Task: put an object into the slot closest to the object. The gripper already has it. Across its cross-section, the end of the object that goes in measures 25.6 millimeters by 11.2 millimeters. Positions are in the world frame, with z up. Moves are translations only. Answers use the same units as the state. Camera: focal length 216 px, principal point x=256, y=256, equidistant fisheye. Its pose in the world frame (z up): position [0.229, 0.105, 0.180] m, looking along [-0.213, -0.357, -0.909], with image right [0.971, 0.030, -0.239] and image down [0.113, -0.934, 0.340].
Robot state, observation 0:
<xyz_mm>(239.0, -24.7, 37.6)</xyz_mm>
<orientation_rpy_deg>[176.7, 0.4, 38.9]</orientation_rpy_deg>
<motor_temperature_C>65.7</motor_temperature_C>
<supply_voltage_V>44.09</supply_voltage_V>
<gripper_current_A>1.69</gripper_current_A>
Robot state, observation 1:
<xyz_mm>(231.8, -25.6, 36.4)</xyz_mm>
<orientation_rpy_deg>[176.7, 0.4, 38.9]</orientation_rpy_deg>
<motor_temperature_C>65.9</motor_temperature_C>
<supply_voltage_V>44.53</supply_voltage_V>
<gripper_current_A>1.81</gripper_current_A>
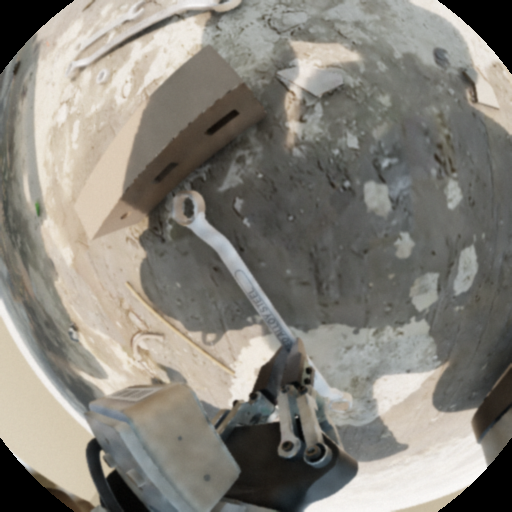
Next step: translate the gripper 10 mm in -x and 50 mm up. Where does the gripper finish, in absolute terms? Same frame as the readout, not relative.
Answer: (221.8, -25.6, 86.4)

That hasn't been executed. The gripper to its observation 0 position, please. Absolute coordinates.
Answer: (239.0, -24.7, 37.6)
